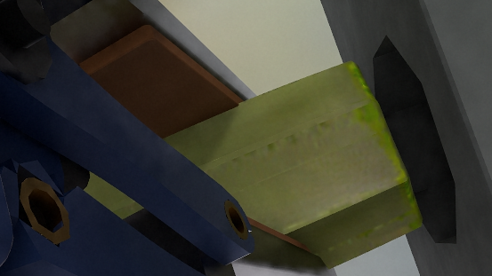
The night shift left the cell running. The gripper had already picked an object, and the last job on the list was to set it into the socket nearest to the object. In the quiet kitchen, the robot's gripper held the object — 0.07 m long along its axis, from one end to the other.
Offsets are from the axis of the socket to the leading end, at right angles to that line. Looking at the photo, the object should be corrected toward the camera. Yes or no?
Yes
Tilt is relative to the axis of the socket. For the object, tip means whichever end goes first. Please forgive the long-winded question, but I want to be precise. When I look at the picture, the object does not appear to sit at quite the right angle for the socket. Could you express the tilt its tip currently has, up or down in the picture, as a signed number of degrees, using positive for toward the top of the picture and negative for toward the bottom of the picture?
+4.2°
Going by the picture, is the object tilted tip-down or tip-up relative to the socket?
tip-up
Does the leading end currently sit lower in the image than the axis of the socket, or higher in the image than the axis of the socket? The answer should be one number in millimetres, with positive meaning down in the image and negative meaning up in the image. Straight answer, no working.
-1.6
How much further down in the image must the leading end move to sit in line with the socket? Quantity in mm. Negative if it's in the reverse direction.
1.6
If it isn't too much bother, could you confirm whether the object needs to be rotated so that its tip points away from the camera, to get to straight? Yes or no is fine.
Yes
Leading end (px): [387, 142]
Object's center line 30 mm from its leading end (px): [259, 196]
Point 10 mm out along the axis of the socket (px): [365, 158]
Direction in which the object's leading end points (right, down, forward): [0.92, -0.39, -0.07]
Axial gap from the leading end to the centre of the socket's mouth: 3.3 mm
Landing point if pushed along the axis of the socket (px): [401, 137]
